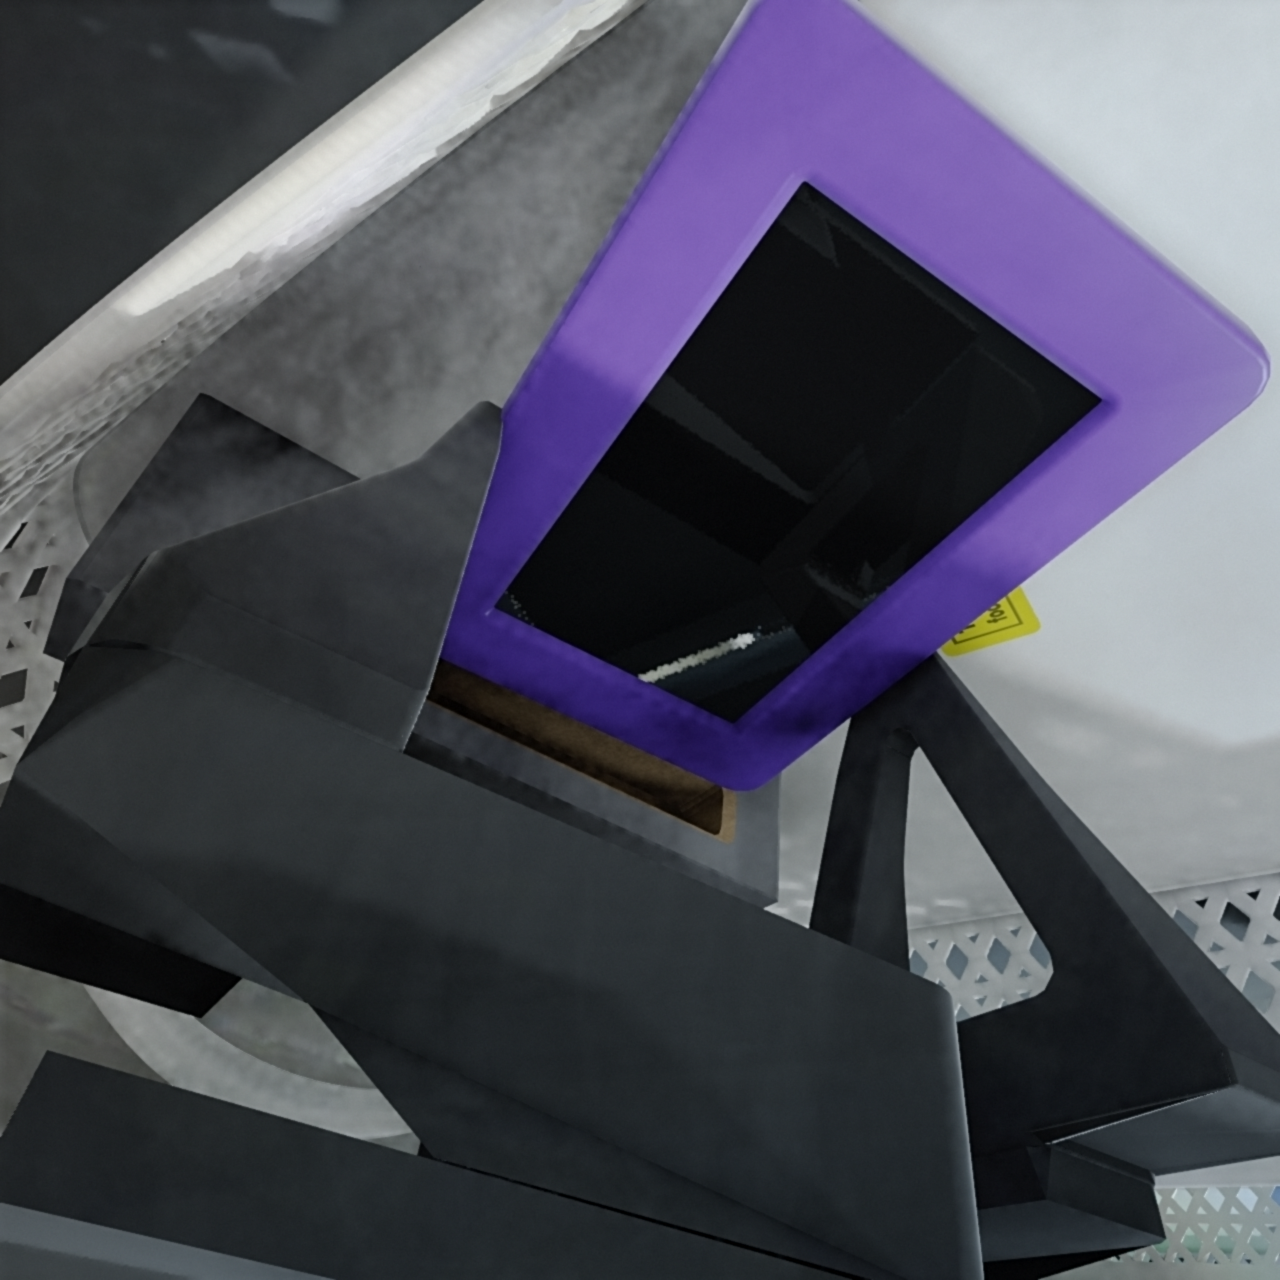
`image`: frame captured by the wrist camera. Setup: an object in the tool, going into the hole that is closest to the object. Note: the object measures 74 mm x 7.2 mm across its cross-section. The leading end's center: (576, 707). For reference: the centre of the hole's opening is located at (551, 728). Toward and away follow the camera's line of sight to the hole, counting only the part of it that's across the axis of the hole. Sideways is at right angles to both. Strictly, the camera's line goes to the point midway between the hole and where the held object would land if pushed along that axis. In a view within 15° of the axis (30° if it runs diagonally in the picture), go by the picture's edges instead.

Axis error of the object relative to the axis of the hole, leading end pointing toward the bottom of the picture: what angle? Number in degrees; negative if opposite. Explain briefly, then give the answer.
Leading end at (576, 707)
50 mm back along its center line: (747, 521)
If it were straight, that would be at (762, 549)
The difference has a component of 31.1 px toward the top of the picture
At about 7.09 px/mm, that's 31.1 / 7.09 = 4.4 mm
Its rear end leans asin(4.4 / 50) = 5° that way, so its leading end points toward the bottom of the picture
Final answer: +5

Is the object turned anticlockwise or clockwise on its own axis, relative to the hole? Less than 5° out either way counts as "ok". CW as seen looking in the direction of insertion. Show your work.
Across its leading end, its midline runs from (389, 620) to (739, 782)
Matched to the hole, that would run from (388, 621) to (739, 781)
So it's rolled about 1° clockwise
Final answer: ok

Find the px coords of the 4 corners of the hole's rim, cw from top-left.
(360, 603), (724, 785), (720, 838), (337, 656)

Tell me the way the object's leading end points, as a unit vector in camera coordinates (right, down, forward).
[-0.53, 0.57, 0.63]

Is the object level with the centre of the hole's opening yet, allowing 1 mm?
No

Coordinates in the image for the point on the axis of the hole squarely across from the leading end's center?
(574, 708)

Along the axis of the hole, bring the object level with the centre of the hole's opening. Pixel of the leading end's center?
(553, 726)
